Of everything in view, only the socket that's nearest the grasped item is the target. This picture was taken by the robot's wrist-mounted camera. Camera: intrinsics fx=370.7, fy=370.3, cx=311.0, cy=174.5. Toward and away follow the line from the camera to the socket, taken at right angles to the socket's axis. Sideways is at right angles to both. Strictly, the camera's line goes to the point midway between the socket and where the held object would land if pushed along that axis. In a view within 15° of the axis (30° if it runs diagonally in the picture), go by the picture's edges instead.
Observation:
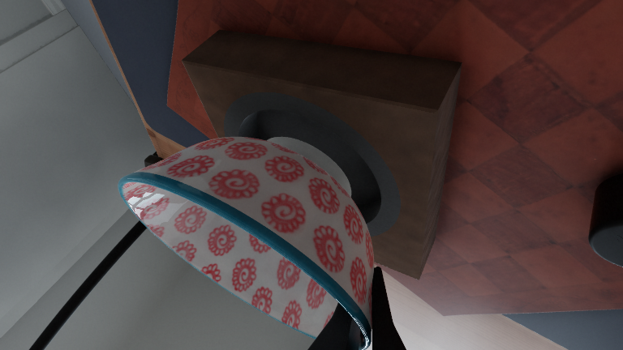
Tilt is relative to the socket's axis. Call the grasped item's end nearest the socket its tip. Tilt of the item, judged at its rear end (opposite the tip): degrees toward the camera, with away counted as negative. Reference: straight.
-3°

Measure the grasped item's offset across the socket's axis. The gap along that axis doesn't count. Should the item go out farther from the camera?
Yes

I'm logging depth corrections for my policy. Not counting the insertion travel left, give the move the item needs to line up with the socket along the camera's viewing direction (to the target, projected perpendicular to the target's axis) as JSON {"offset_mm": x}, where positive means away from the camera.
{"offset_mm": 9.1}
